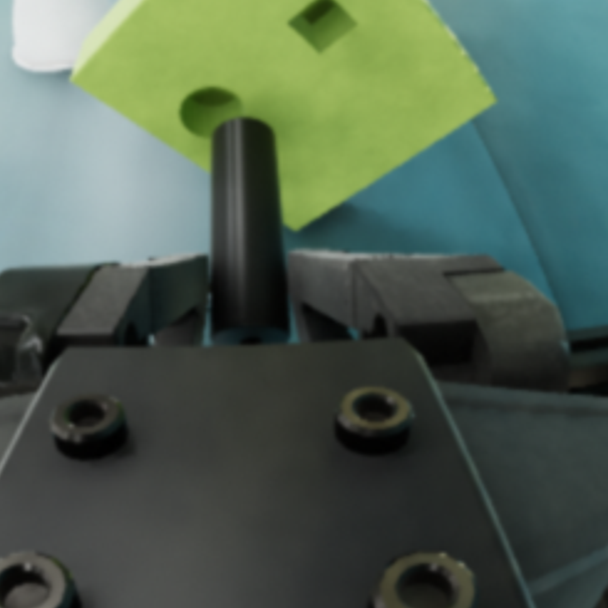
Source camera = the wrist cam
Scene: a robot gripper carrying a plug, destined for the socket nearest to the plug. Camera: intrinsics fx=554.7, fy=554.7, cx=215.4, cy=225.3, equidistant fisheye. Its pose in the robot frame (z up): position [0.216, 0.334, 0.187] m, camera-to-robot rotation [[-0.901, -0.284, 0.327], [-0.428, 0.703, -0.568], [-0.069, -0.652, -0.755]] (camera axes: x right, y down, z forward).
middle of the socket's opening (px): (212, 113)
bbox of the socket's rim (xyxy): [179, 86, 245, 138]
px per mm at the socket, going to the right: 2.8
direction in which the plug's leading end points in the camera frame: [0.00, -0.84, 0.55]
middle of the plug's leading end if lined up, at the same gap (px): (212, 135)
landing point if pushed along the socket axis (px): (241, 116)

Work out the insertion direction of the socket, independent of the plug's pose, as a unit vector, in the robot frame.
[0.43, -0.90, 0.00]

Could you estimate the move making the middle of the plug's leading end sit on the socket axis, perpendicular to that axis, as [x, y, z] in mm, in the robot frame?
[9.3, 4.5, 1.8]

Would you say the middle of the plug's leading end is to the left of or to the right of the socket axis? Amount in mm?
right, 10.4 mm

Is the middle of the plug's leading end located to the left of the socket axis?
no

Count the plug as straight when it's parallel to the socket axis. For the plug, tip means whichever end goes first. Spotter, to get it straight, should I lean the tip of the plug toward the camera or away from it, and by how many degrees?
Away from the camera, 8°

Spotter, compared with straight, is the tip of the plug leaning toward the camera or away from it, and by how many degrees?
Toward the camera, 8°

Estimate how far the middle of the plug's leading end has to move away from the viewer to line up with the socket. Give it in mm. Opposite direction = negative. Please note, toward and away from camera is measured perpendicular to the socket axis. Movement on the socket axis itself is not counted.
-1.5
